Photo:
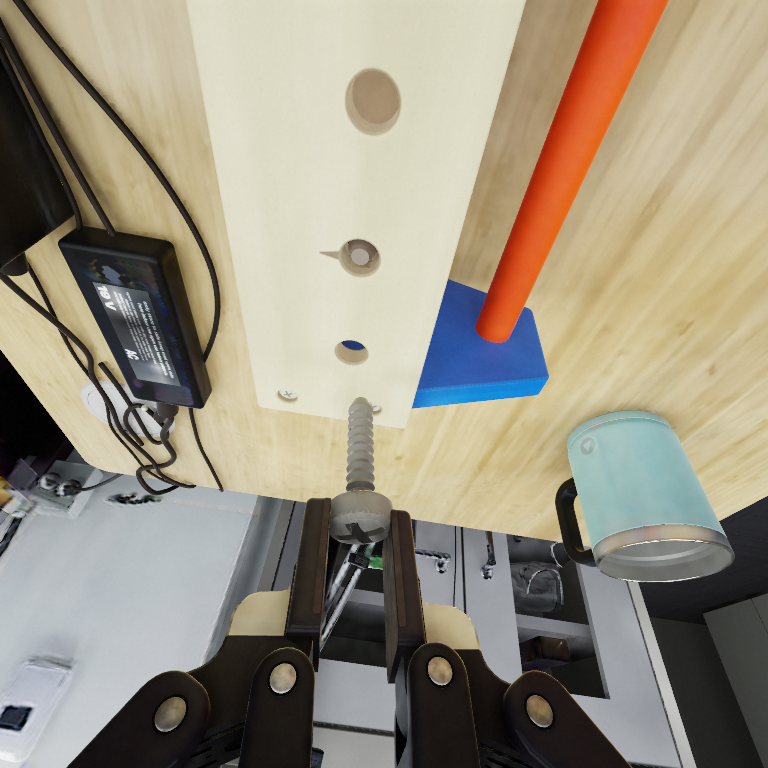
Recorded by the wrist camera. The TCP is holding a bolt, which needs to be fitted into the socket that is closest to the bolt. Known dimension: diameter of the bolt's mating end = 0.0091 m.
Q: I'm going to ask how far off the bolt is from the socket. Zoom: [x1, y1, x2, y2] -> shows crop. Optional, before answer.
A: [260, 330, 470, 540]
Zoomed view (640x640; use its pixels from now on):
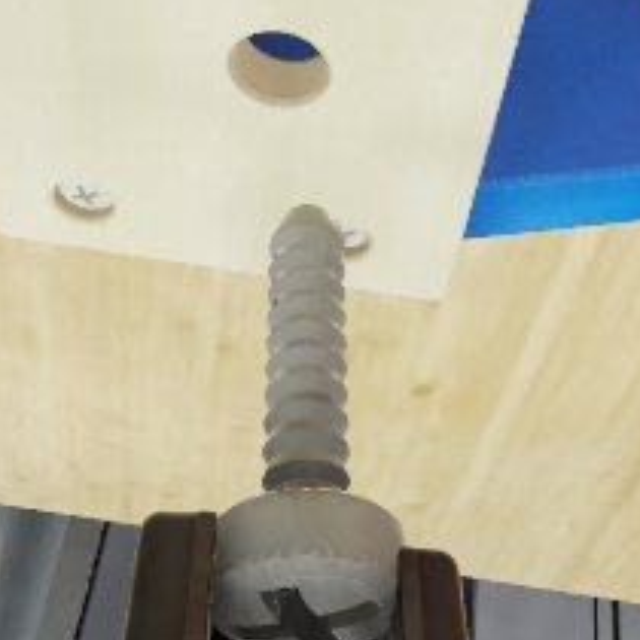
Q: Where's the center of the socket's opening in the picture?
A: [278, 70]
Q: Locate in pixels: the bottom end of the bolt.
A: [306, 219]
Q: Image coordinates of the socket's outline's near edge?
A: [285, 35]
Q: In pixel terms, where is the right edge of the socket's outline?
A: [326, 80]
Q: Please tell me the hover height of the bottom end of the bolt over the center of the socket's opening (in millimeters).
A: 15.5 mm
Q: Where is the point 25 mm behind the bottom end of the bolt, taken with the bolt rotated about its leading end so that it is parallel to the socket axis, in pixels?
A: [276, 395]
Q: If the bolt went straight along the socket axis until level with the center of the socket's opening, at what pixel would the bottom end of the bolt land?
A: [322, 129]
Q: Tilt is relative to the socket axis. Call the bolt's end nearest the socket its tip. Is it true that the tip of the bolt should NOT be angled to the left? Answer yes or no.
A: yes
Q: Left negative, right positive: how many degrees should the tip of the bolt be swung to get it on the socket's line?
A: 7°
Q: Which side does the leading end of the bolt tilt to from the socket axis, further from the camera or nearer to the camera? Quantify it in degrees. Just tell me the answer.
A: Further, 2 deg
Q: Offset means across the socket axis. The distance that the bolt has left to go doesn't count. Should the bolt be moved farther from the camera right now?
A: No
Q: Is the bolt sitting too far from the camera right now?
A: Yes
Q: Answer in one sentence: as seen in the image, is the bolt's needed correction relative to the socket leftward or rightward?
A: Its needed correction is leftward.
